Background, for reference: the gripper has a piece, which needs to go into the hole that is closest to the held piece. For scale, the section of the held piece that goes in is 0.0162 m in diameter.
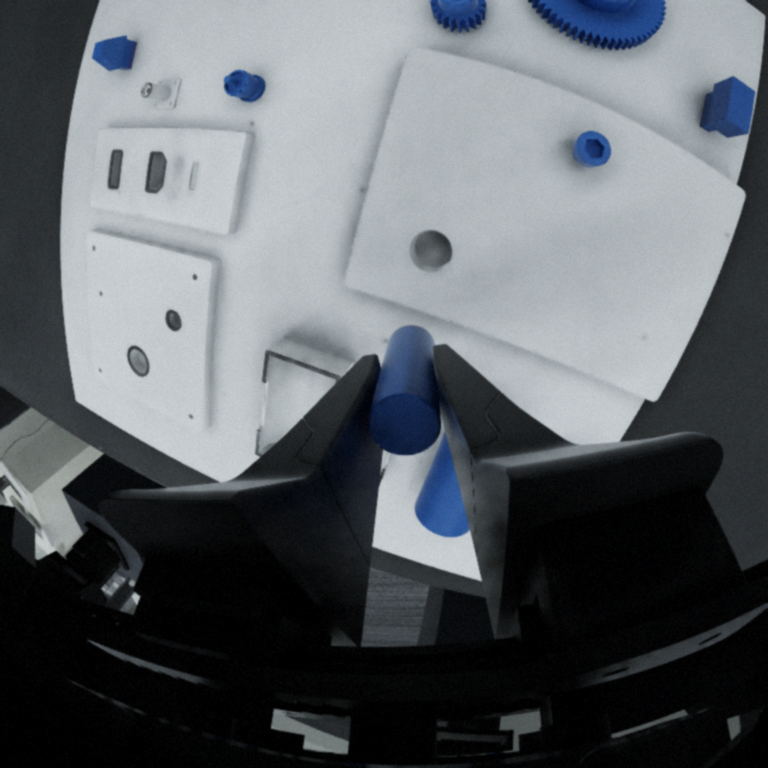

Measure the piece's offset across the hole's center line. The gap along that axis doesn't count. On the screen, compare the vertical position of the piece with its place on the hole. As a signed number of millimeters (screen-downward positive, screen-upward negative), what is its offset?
+28.6 mm
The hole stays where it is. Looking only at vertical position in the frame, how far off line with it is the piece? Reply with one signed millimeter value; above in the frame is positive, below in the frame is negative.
-28.6 mm
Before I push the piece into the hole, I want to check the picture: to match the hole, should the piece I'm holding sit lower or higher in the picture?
higher
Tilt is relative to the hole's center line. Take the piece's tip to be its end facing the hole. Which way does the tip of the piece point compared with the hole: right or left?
Left
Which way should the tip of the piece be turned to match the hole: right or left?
Right
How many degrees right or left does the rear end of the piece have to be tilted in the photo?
9° left.
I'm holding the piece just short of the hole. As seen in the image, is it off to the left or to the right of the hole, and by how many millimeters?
To the left, 1.5 mm
